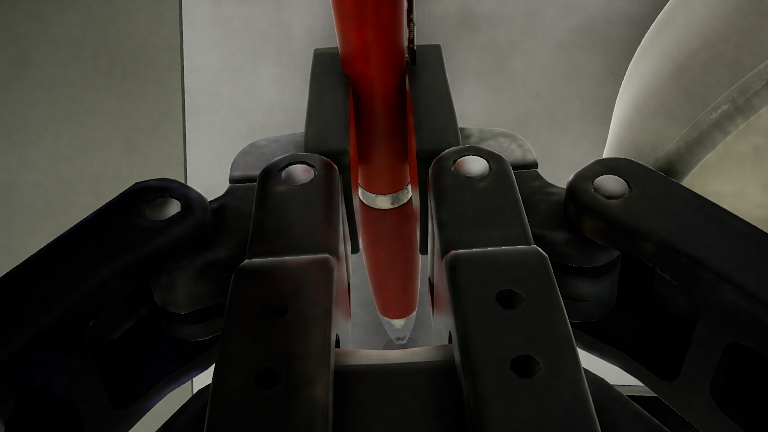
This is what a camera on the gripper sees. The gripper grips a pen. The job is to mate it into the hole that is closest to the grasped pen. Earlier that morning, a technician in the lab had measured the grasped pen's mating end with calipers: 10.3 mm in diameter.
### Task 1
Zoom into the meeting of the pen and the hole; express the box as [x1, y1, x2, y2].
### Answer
[310, 232, 510, 432]
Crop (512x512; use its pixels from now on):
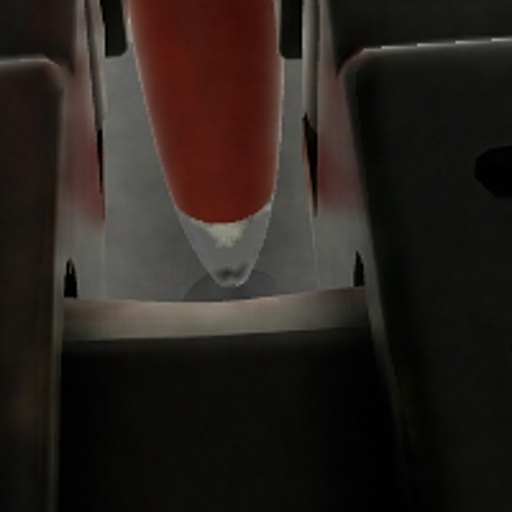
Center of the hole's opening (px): (236, 317)
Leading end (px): (231, 276)
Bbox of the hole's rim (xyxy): [177, 266, 294, 370]
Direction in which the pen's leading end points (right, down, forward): [0.07, 0.72, 0.69]
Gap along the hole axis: 7.5 mm
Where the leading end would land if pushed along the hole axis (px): (236, 313)

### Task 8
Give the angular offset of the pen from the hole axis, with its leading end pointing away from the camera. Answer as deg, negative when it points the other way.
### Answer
-6.0

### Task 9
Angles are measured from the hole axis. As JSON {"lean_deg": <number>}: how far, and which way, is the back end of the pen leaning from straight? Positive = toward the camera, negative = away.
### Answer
{"lean_deg": -6.0}

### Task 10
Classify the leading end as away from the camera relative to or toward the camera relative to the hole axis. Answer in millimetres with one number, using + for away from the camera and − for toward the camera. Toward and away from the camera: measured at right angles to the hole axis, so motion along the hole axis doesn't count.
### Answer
0.4

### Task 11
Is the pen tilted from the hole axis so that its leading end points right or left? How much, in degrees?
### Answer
Left, 1.2°
